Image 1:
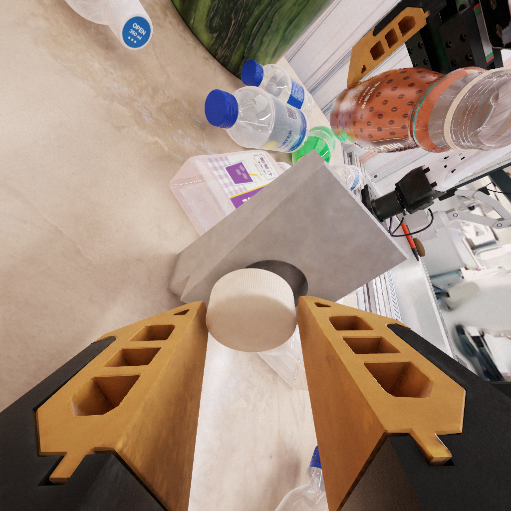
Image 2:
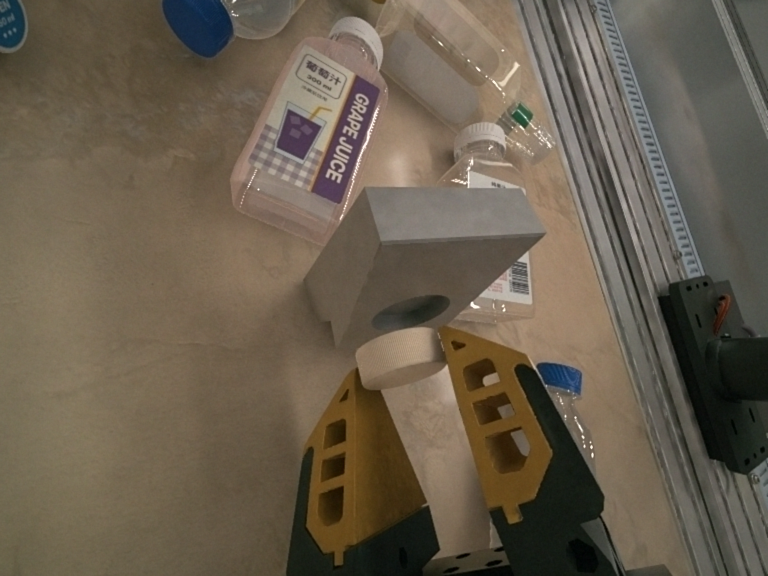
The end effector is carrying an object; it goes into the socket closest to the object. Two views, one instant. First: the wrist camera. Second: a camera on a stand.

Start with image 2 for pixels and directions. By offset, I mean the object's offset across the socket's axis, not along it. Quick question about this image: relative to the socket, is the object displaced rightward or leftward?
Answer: It's displaced leftward.

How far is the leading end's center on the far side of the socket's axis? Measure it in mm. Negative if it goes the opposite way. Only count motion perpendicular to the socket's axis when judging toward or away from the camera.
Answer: -1.9

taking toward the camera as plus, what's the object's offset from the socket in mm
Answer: +1.9 mm

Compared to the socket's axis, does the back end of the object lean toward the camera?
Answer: yes
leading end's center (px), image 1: [252, 301]
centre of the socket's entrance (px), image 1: [270, 289]
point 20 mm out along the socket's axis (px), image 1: [271, 323]
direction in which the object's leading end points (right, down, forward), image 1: [0.02, -0.55, 0.84]
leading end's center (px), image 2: [397, 345]
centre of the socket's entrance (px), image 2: [410, 314]
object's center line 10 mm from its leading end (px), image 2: [403, 368]
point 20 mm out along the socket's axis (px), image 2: [424, 357]
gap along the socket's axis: 12.3 mm
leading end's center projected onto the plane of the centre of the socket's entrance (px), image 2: [389, 319]
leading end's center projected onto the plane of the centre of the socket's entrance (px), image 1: [253, 281]

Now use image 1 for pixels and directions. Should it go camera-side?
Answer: No.

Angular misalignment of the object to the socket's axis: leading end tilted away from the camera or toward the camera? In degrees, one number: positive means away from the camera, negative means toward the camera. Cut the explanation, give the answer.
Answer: 2

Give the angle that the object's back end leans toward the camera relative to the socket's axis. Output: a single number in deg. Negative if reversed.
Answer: 2

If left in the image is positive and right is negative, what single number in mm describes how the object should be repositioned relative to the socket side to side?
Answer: -8.4 mm

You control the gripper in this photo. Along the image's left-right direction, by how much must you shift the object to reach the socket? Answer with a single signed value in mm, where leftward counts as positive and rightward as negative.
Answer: -8.4 mm
